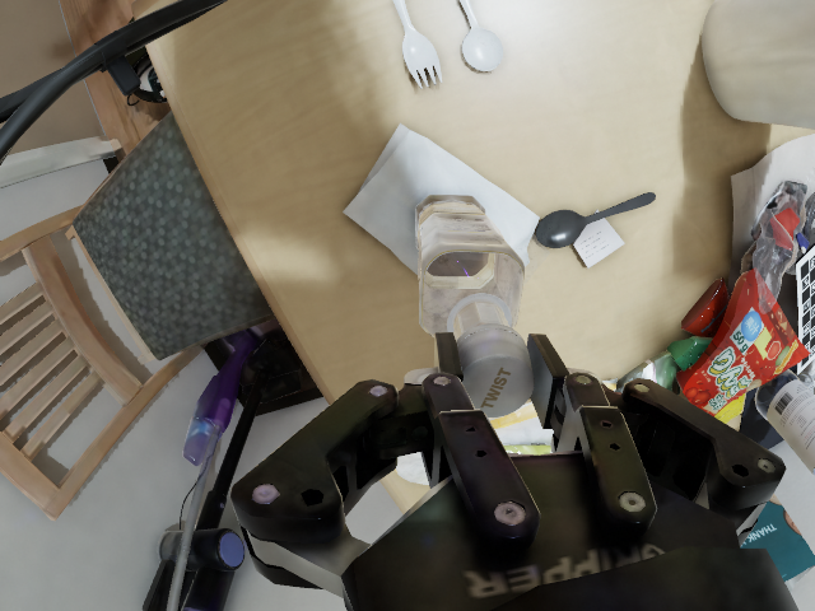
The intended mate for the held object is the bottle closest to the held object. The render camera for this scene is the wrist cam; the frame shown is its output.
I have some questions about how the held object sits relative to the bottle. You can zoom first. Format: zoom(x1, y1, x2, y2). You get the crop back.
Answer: zoom(420, 270, 550, 400)
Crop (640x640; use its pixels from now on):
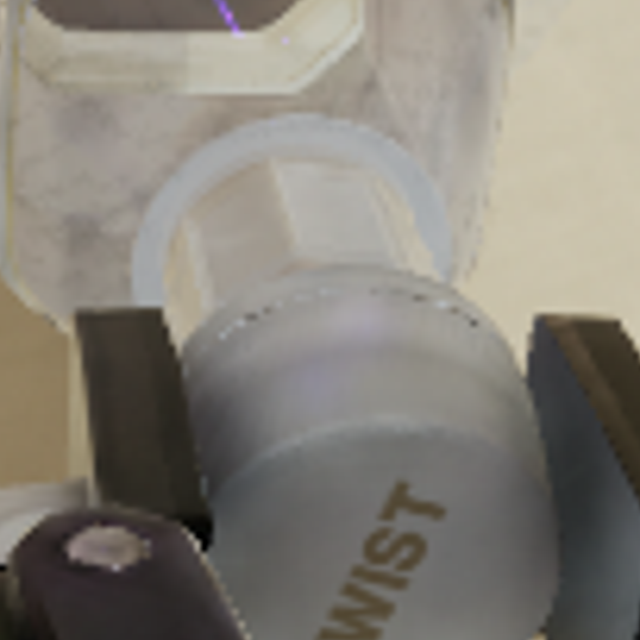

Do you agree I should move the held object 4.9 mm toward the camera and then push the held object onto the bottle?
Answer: No. That move goes the wrong way. Move the held object 4.9 mm away from the camera. Then push it straight on.

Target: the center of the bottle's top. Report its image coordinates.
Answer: (321, 370)

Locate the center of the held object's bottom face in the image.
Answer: (337, 432)

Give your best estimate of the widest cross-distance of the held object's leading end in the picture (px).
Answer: 384 px

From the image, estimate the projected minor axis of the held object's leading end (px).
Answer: 313 px

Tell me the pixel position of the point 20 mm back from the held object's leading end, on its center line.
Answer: (372, 577)

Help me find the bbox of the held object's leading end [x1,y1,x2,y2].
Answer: [145, 264, 524, 584]

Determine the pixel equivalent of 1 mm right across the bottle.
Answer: 10.9

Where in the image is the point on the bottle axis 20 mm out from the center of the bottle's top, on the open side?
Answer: (356, 492)

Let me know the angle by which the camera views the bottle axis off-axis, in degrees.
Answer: 32.1 degrees

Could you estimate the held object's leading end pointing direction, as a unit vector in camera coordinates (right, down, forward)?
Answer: [0.03, -0.44, 0.90]

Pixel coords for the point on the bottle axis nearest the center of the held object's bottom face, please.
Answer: (352, 478)

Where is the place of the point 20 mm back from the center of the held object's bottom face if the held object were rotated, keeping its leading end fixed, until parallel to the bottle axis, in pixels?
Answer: (377, 574)
